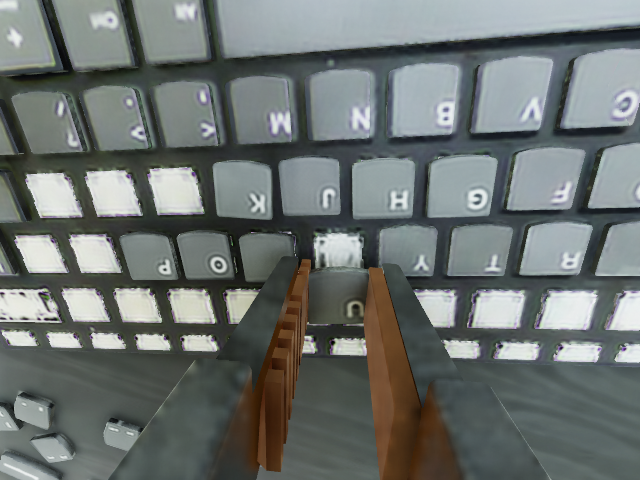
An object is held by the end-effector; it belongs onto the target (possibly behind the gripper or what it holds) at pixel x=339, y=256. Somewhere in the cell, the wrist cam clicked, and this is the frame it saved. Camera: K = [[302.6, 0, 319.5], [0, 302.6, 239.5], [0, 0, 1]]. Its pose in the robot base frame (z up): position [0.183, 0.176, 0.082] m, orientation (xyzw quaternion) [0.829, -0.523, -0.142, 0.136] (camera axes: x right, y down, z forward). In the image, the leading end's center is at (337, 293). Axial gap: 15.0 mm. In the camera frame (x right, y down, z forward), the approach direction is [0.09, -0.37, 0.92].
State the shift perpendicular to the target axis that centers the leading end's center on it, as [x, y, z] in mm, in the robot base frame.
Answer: [2.5, 1.4, 0.0]

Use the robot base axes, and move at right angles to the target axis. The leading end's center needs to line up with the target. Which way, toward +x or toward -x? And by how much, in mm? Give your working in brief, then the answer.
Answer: Move to the right ≈ -0.4 mm, along [0.37, -0.93, 0.00]
Move away from the viewer ≈ -2.9 mm, along [-0.93, -0.37, 0.00]
x: -0.4 × 0.37 + -2.9 × -0.93 = 2.5 mm
Answer: 2.5 mm +x

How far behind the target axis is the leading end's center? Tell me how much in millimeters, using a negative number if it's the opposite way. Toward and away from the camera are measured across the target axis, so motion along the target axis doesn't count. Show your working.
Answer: Leading end at (337, 293), target at (339, 256)
Gap along the axis ≈ 15.0 mm
Pushed straight on, it lands at (339, 265)
Its miss has a component of 9.1 px away from the viewer
Scale that way ≈ 3.17 px/mm
Offset = 9.1 / 3.17 = 2.9 mm
Answer: 2.9

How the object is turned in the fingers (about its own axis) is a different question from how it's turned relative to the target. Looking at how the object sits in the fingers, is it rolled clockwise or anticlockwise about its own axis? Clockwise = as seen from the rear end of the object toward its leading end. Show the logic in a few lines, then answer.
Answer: Across its leading end, its midline runs from (306, 294) to (369, 293)
Square in the fingers, that would run from (306, 291) to (369, 296)
So it's rolled about 7° anticlockwise
Answer: Anticlockwise

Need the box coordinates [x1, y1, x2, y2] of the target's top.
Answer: [313, 233, 363, 277]

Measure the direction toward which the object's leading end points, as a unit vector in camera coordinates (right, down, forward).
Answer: [0.07, -0.43, 0.90]

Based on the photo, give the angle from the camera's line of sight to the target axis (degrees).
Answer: 25
